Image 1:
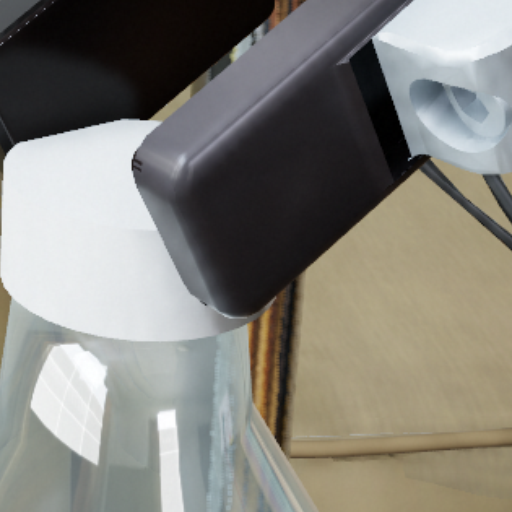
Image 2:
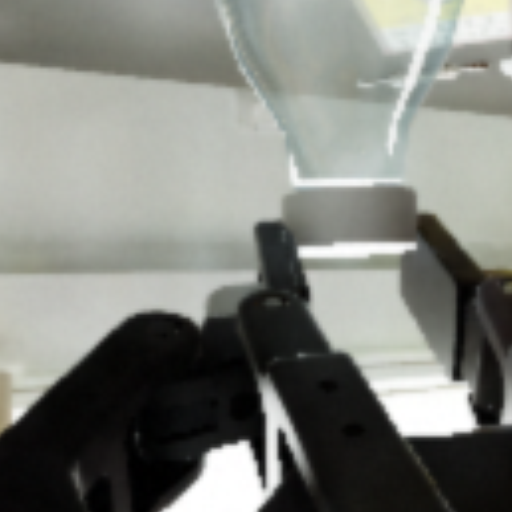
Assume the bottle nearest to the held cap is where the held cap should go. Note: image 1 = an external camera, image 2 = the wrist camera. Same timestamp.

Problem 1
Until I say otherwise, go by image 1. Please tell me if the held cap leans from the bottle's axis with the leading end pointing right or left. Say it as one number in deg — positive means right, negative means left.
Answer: -1
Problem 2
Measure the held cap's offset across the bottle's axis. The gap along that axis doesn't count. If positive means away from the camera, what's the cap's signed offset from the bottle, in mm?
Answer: +1.5 mm
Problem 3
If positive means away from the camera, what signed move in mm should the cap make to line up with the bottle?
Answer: -1.5 mm
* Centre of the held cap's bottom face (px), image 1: (138, 274)
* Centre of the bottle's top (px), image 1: (128, 304)
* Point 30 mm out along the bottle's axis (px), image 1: (141, 37)
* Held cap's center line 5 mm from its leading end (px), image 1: (140, 231)
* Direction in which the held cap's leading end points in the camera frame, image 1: [-0.03, 0.93, 0.35]
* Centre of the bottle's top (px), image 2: (348, 184)
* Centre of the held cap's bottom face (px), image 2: (347, 196)
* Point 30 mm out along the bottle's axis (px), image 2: (355, 320)
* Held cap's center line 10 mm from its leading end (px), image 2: (350, 241)
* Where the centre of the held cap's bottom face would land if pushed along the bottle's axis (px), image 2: (346, 183)
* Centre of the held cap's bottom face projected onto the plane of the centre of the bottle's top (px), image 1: (137, 298)
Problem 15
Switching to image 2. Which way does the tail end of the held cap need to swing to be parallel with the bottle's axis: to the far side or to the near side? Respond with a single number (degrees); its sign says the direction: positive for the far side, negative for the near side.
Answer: 1
